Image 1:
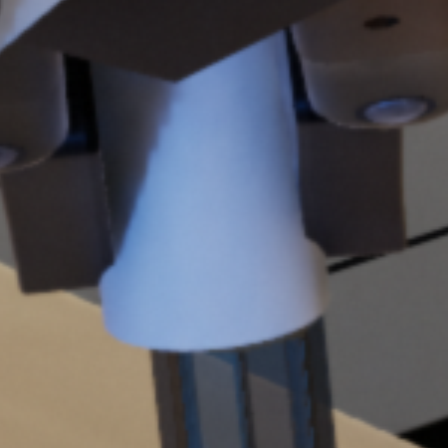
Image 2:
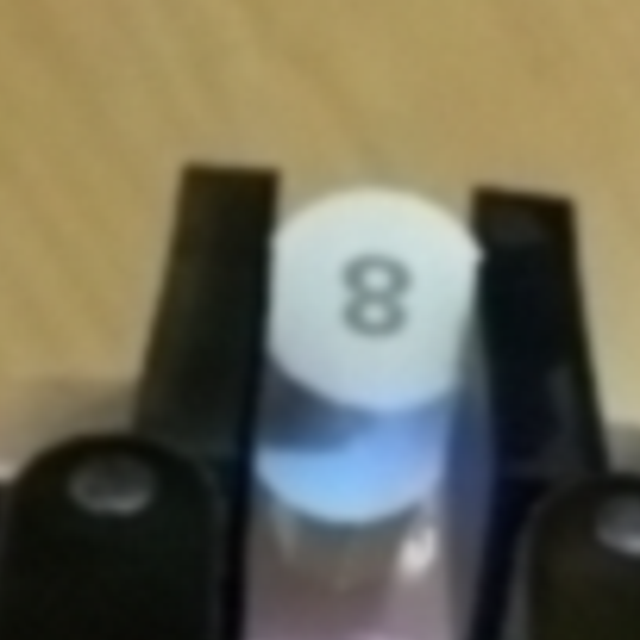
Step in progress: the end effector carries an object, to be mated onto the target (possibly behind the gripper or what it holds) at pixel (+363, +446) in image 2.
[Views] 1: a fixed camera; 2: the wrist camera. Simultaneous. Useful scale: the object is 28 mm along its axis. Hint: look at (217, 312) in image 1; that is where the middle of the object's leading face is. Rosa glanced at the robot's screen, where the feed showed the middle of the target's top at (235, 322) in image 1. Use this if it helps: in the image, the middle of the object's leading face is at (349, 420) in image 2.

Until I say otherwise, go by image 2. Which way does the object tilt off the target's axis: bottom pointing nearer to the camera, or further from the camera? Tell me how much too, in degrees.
nearer, 1°

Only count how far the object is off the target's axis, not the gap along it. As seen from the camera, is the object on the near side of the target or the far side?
far

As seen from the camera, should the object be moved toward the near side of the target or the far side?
near

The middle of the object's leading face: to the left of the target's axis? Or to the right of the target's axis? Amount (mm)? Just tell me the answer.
left, 1.7 mm
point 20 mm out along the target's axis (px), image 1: (209, 78)
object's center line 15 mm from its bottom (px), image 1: (196, 129)
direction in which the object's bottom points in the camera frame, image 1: [0.11, 0.94, 0.32]
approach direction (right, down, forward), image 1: [0.10, 0.94, 0.34]
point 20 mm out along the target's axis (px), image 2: (384, 370)
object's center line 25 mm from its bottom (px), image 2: (372, 309)
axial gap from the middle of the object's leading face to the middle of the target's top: 0.2 mm
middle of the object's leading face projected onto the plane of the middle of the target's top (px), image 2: (349, 420)
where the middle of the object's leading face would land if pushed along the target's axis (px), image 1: (217, 314)
